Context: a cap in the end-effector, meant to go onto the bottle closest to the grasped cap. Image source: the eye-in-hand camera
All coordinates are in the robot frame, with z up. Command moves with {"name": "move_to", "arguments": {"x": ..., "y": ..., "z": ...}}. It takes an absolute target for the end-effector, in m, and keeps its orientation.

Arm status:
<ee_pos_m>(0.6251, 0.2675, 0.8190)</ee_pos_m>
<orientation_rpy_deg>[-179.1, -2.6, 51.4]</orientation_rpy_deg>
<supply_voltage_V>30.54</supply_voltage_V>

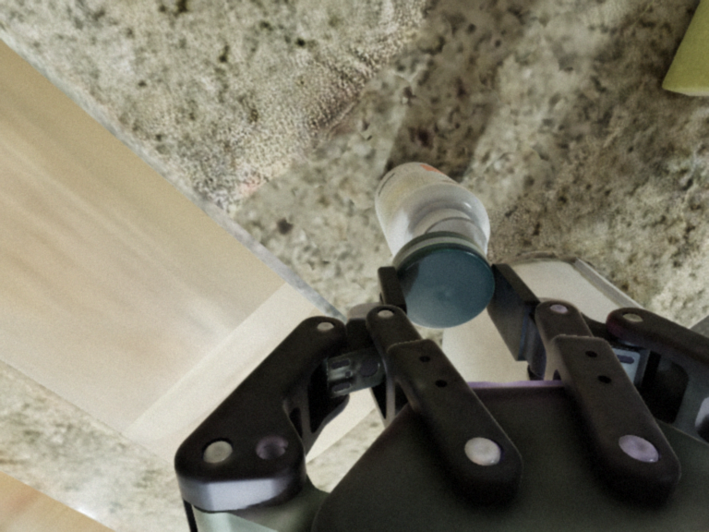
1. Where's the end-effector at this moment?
(0.6251, 0.2675, 0.8190)
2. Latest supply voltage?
30.54 V
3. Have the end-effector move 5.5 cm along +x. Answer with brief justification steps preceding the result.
Now at (0.6251, 0.2675, 0.8190)
Move by (0.0550, 0.0000, 0.0000)
x: 0.6251 + 0.0550 = 0.6801
y: 0.2675 + 0.0000 = 0.2675
z: 0.8190 + 0.0000 = 0.8190
Answer: {"name": "move_to", "arguments": {"x": 0.6801, "y": 0.2675, "z": 0.8190}}
